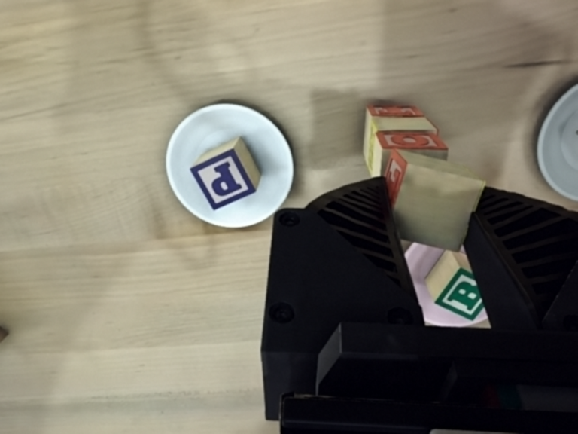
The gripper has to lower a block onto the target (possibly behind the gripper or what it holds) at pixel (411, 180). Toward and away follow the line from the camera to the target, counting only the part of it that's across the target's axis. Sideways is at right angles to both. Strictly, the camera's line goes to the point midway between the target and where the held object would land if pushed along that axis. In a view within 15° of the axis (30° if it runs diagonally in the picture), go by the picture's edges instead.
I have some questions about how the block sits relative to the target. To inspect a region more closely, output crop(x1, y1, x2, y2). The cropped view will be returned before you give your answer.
crop(330, 90, 490, 250)
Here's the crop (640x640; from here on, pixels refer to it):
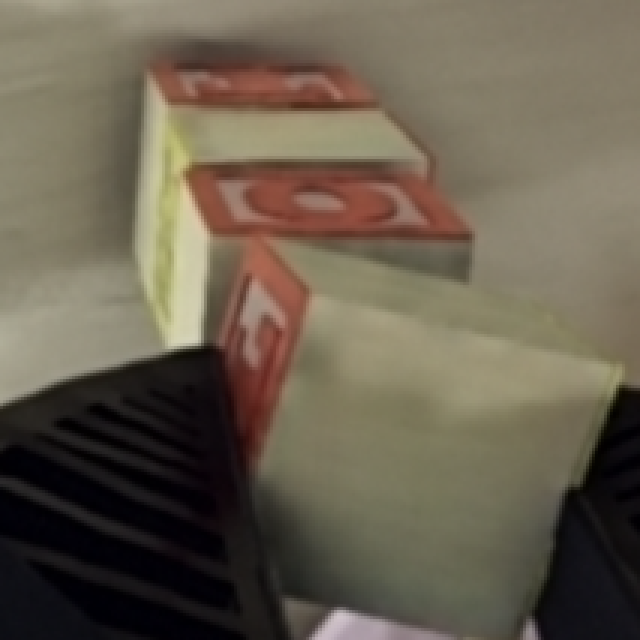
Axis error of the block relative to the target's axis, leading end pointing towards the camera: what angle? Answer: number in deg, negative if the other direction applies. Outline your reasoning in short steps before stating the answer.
Leading end at [348, 395]
20 mm back along its center line: [391, 449]
If it were straight, that would be at [386, 465]
The difference has a component of 11.8 px nearer to the camera
At about 9.37 px/mm, that's 11.8 / 9.37 = 1.3 mm
Its rear end leans asin(1.3 / 20) = 4° that way, so its leading end points further from the camera
Answer: -4
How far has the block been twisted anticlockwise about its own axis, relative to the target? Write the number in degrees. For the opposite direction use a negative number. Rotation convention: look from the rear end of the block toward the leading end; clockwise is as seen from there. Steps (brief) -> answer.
Across its leading end, its midline runs from [307, 520] to [391, 266]
Matched to the target, that would run from [336, 523] to [361, 262]
So it's rolled about 13° clockwise
Answer: -13
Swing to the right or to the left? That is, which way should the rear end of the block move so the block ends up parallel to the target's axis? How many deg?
Left, 3°
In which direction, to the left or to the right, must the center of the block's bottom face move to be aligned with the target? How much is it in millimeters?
Left, 0.1 mm
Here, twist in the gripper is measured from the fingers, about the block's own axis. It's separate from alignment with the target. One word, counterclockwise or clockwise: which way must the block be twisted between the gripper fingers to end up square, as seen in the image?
counterclockwise
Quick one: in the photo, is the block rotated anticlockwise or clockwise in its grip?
It's rotated clockwise in its grip.
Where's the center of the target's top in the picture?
[327, 361]
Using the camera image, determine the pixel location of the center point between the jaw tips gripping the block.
[371, 359]
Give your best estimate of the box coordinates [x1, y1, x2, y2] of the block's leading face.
[174, 232, 529, 551]
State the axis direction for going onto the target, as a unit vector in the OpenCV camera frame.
[0.06, -0.39, 0.92]
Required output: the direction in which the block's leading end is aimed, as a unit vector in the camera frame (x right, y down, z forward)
[0.04, -0.31, 0.95]
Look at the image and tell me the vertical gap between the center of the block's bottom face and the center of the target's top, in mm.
11.8 mm
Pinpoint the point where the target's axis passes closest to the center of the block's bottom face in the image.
[347, 396]
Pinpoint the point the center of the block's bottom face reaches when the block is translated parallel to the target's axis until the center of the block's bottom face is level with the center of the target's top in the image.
[328, 360]
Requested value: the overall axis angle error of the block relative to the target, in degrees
5°
